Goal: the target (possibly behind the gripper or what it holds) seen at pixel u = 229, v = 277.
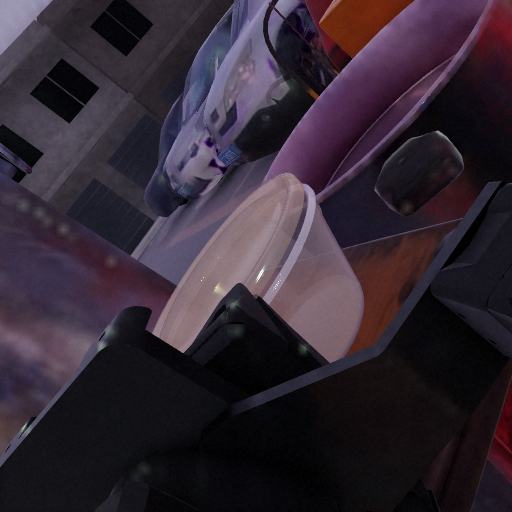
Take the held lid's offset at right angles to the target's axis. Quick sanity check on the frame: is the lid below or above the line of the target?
Below
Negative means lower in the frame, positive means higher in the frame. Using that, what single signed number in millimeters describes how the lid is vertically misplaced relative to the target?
-2.2 mm
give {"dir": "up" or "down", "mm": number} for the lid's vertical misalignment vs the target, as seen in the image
{"dir": "down", "mm": 2.2}
